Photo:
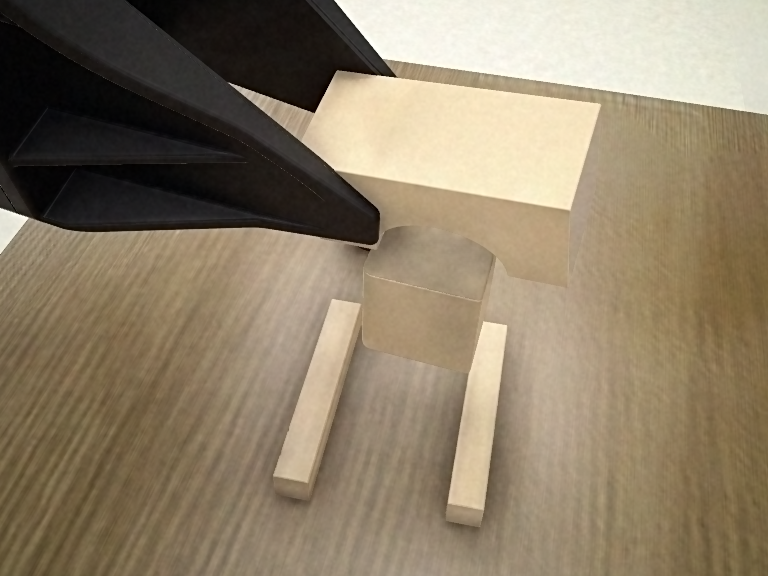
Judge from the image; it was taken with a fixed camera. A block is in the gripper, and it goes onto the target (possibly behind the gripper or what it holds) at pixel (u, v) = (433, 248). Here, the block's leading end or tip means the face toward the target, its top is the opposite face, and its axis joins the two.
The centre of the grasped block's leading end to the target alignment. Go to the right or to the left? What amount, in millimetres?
Left, 4.5 mm

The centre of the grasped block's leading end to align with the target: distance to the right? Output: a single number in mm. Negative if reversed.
-4.5

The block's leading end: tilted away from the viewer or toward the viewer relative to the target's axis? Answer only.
Away

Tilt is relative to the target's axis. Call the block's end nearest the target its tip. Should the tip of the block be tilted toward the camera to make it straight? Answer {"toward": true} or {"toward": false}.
{"toward": true}

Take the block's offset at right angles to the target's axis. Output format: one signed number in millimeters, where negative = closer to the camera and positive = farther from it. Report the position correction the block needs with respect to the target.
-1.5

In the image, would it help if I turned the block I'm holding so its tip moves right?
No

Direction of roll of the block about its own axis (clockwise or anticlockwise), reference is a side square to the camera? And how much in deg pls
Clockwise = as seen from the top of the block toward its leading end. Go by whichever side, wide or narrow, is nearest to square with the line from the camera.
Clockwise, 24.2°

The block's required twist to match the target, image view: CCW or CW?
CCW

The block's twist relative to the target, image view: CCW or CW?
CW
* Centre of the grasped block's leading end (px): (455, 214)
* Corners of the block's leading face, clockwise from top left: (359, 151), (595, 189), (568, 288), (319, 239)
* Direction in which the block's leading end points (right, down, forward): [0.17, 0.53, 0.83]
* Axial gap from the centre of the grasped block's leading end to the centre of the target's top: 10.6 mm
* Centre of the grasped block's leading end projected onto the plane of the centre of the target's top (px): (452, 245)
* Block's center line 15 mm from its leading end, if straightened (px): (461, 166)
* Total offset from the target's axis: 4.8 mm
